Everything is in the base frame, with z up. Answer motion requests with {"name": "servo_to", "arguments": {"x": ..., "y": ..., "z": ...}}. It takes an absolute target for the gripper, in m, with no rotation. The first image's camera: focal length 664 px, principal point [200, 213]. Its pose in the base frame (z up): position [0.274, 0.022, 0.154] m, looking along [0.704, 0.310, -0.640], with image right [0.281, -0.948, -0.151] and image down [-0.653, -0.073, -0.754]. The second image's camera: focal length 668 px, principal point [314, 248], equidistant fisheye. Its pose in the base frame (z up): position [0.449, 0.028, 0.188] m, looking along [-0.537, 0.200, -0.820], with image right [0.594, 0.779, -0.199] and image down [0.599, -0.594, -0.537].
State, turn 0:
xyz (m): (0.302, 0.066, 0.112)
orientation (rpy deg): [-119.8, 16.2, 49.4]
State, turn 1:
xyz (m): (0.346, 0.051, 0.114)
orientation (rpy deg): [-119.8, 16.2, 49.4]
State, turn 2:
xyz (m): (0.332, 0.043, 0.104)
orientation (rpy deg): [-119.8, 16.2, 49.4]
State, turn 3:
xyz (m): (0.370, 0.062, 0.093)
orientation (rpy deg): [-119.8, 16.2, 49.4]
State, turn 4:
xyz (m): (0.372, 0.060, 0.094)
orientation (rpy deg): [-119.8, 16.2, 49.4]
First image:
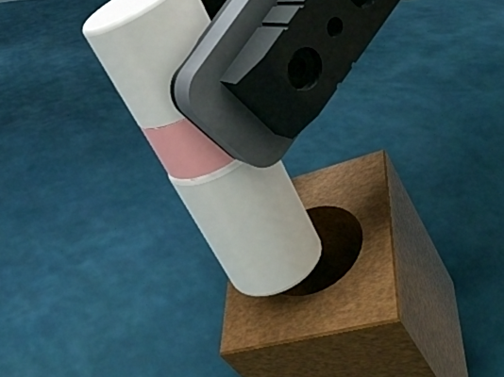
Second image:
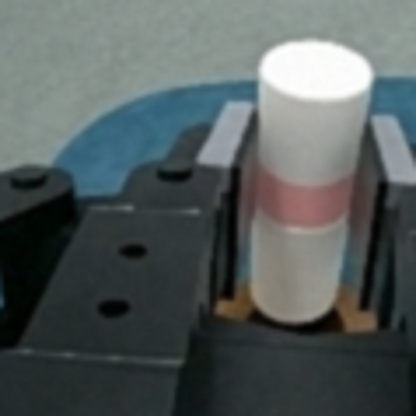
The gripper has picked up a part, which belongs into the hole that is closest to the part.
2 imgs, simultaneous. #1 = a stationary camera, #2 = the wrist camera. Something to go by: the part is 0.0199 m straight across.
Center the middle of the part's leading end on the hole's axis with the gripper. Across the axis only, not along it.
{"name": "servo_to", "arguments": {"x": 0.378, "y": 0.056, "z": 0.097}}

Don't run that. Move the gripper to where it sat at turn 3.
{"name": "servo_to", "arguments": {"x": 0.370, "y": 0.062, "z": 0.093}}
